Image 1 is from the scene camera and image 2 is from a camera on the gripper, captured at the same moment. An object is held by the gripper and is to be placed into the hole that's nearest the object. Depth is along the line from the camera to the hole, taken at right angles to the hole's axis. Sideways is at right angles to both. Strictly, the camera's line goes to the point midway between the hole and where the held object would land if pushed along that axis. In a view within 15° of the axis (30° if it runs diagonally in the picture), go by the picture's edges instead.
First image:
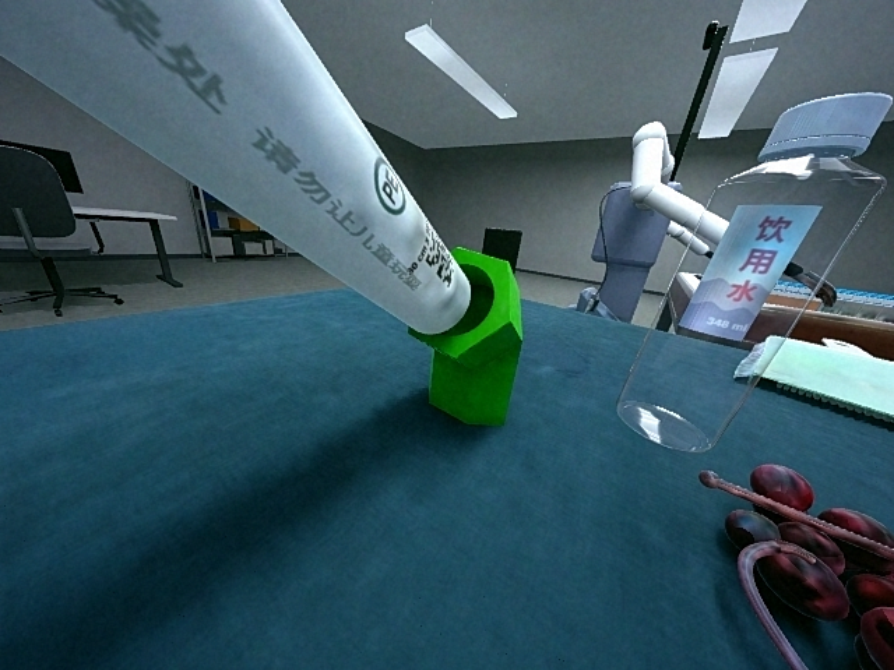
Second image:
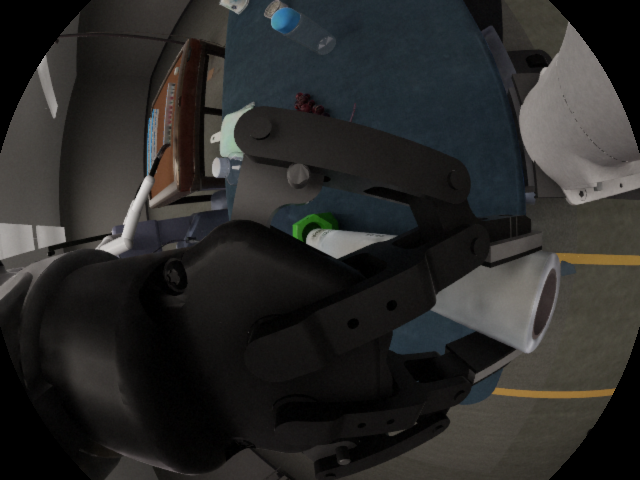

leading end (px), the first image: [436, 300]
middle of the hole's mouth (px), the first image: [455, 298]
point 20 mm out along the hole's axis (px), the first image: [439, 280]
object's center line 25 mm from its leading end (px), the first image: [412, 276]
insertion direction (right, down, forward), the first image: [0.39, 0.30, 0.87]
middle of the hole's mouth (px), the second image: [315, 235]
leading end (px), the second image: [318, 241]
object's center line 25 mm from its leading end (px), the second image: [323, 242]
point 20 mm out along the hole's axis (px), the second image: [318, 235]
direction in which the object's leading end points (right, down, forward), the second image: [-0.28, -0.07, 0.96]
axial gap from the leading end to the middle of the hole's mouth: 1 mm
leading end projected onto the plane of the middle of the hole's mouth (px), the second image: [318, 241]
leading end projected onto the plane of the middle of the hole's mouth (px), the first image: [437, 300]
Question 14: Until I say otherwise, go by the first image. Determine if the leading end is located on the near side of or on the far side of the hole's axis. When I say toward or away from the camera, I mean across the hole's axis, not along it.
far side
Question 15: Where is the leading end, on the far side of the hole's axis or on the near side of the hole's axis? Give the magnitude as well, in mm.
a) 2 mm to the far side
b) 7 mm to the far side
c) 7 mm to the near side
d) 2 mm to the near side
b
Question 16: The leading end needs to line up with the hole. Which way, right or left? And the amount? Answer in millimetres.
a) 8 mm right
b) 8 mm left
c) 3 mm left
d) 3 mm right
a
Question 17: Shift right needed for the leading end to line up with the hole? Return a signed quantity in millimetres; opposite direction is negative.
8
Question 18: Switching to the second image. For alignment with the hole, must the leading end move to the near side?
yes
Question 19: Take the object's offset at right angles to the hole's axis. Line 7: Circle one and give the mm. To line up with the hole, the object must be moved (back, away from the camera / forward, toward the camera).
Forward, toward the camera, 7 mm
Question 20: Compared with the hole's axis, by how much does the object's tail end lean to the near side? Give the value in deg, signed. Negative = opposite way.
0.7
